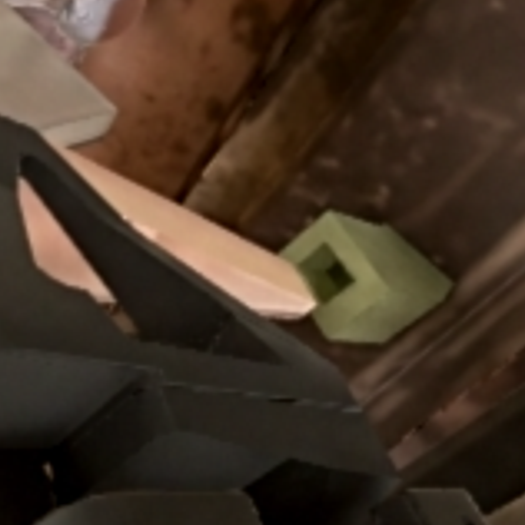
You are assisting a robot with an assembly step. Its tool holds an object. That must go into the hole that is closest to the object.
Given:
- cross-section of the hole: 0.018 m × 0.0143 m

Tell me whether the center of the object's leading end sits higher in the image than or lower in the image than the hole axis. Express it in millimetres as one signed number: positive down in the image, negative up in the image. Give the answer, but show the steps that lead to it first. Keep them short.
Leading end at (294, 290), hole at (325, 272)
Gap along the axis ≈ 17.2 mm
Pushed straight in, it lands at (320, 294)
Its miss has a component of 22.1 px down in the image
Scale that way ≈ 2.83 px/mm
Offset = 22.1 / 2.83 = 7.8 mm
So: 7.8
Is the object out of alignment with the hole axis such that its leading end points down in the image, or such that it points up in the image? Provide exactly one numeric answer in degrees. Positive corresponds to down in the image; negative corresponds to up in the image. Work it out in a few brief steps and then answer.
Leading end at (294, 290)
50 mm back along its center line: (196, 265)
If it were straight, that would be at (201, 276)
The difference has a component of 10.4 px up in the image
At about 3.45 px/mm, that's 10.4 / 3.45 = 3.0 mm
Its rear end leans asin(3.0 / 50) = 3° that way, so its leading end points down in the image
So: 3
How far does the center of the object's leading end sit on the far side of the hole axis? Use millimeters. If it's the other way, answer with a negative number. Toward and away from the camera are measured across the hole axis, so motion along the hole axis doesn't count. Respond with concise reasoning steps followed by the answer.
Leading end at (294, 290), hole at (325, 272)
Gap along the axis ≈ 17.2 mm
Pushed straight in, it lands at (320, 294)
Its miss has a component of 1.1 px farther from the camera
Scale that way ≈ 2.67 px/mm
Offset = 1.1 / 2.67 = 0.4 mm
So: 0.4
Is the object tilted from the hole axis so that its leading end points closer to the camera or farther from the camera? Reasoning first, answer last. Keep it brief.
If it were straight, the object would be seen about 31° from end-on
It's seen about 34° from end-on
Its rear end leans 34 - 31 = 3° farther from the camera, so its leading end points closer to the camera
So: closer
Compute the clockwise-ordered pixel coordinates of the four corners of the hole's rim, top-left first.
(296, 265), (325, 240), (355, 281), (324, 305)
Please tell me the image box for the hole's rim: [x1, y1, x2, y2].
[296, 240, 355, 305]
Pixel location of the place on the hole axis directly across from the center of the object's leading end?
(299, 268)
